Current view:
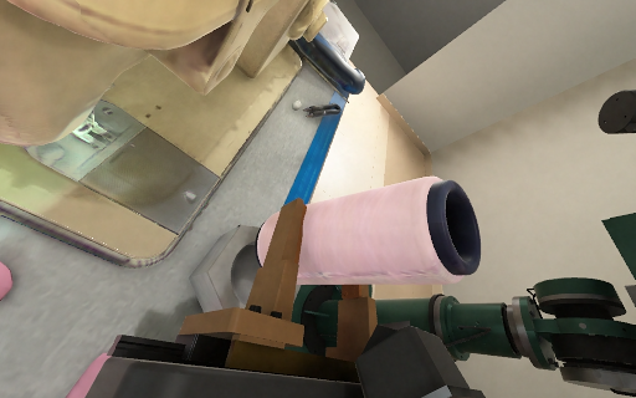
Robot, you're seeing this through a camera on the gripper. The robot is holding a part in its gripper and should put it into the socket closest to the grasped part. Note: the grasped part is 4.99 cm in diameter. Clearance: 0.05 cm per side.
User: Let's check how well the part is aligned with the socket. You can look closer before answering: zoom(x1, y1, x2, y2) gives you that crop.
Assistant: zoom(170, 58, 510, 398)
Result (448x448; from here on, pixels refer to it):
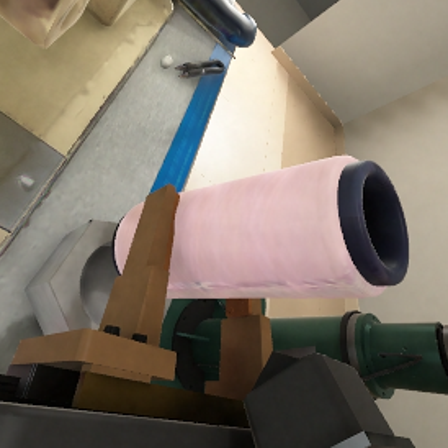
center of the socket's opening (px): (122, 283)
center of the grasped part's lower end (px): (152, 247)
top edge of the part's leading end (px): (144, 204)
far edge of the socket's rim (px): (157, 272)
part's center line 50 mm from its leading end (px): (215, 240)
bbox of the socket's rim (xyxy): [79, 239, 158, 331]
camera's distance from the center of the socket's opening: 19.1 cm
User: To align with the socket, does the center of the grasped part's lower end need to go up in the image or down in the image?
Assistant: down
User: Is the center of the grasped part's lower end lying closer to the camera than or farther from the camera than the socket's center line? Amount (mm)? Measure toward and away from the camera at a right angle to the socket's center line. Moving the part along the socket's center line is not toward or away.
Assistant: farther, 5 mm
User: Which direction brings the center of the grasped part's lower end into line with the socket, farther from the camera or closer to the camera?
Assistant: closer
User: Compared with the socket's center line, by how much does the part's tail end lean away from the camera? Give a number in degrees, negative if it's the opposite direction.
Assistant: -4
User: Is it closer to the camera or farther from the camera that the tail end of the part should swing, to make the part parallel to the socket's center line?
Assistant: farther
